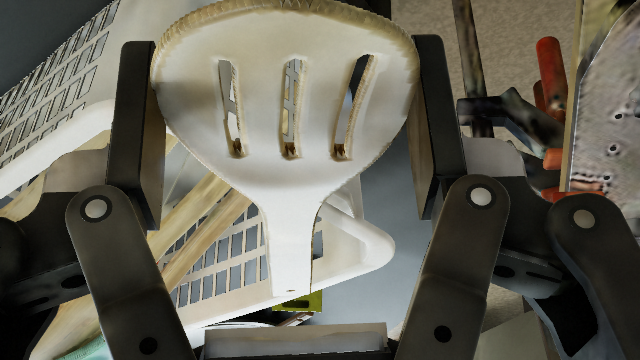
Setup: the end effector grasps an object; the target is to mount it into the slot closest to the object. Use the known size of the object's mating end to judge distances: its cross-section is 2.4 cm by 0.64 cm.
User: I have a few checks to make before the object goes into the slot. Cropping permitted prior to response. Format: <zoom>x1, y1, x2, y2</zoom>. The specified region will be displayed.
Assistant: <zoom>250, 240, 350, 340</zoom>
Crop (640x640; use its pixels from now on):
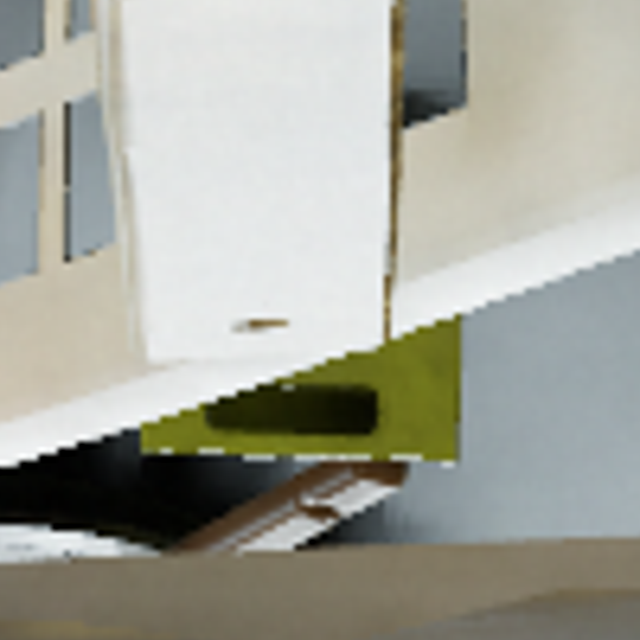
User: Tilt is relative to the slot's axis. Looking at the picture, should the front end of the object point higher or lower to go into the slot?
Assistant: higher
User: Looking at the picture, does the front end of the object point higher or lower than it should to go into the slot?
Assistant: lower
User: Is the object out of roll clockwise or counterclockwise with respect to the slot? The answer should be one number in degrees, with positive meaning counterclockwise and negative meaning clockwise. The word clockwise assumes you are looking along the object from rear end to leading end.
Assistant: +5
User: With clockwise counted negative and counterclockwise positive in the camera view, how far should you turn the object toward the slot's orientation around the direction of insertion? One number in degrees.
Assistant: -5°
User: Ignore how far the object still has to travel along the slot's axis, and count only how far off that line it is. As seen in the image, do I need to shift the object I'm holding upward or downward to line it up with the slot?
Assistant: downward
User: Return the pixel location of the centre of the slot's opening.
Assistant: (291, 409)
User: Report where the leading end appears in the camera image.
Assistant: (258, 324)
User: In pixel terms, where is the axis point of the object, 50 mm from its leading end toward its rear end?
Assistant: (263, 219)
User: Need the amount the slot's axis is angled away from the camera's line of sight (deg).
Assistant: 1°
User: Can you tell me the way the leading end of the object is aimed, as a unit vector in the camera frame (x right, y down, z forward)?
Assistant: [-0.05, 0.32, 0.95]
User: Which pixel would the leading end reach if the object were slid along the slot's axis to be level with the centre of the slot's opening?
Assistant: (297, 365)
